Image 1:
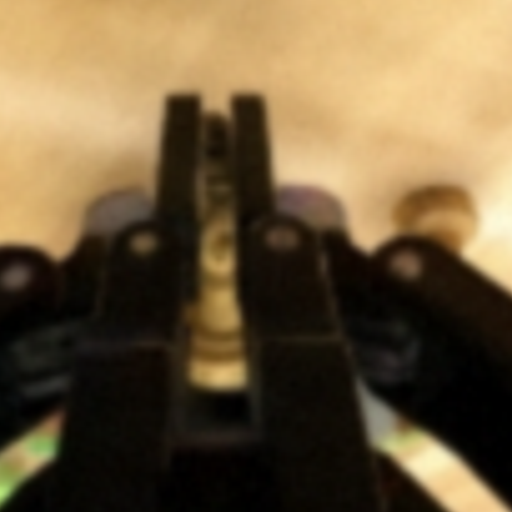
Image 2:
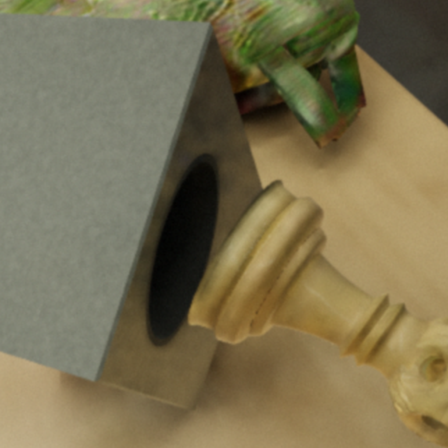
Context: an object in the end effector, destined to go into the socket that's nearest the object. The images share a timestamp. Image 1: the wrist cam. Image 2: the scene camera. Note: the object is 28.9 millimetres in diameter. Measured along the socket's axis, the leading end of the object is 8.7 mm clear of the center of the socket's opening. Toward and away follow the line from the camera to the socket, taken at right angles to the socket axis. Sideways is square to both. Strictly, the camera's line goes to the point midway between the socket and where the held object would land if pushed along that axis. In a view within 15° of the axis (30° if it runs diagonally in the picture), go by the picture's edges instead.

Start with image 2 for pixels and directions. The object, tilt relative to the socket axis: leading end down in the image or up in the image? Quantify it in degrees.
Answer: 16.6° up
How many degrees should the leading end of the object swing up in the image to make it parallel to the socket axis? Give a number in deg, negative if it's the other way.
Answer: -16.6
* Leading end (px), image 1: (225, 342)
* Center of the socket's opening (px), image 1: (240, 357)
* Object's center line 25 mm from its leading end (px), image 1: (222, 269)
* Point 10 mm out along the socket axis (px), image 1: (232, 338)
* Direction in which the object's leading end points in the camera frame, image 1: [-0.01, 0.84, 0.54]
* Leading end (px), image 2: (234, 256)
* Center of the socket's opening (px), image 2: (184, 254)
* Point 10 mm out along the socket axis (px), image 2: (237, 265)
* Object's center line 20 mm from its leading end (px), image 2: (335, 312)
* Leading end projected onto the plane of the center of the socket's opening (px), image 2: (188, 246)
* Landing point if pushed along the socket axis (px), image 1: (233, 358)
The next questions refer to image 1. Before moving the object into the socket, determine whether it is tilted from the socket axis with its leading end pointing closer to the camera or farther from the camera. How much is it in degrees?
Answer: 6.8° closer
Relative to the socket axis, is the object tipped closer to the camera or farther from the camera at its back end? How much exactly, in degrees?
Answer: 6.8° farther
